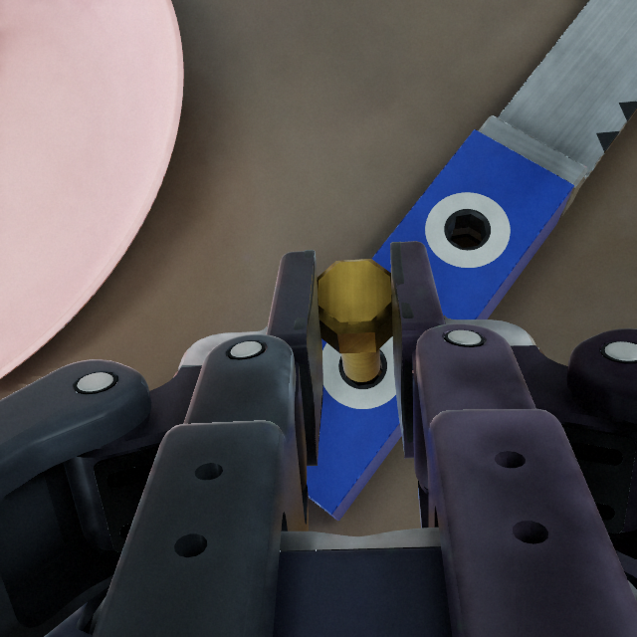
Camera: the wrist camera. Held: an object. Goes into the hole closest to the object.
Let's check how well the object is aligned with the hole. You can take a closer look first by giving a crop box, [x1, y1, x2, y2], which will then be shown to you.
[230, 240, 440, 450]
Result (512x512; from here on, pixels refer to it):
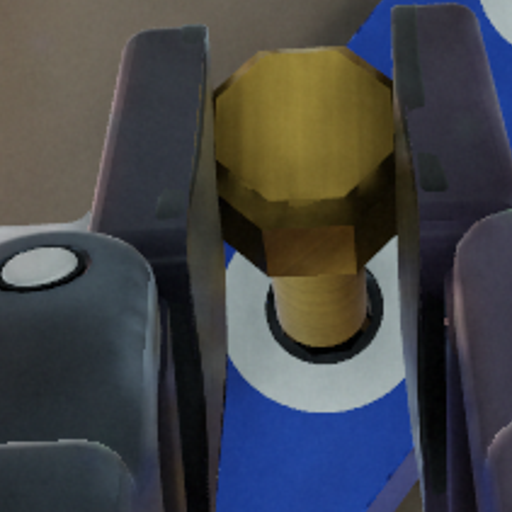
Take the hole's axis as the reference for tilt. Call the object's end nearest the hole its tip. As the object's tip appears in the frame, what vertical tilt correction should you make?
Tip tilted up
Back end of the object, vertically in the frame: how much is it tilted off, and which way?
12°, up
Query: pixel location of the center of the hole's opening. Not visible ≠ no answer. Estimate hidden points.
(323, 306)
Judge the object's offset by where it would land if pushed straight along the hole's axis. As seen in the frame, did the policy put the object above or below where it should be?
Below
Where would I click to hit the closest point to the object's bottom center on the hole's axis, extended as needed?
(316, 261)
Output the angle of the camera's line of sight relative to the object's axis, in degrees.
28°
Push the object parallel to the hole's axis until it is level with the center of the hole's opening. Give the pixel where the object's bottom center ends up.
(329, 357)
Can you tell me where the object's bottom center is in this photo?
(322, 316)
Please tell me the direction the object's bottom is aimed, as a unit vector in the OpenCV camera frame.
[0.10, 0.52, 0.85]
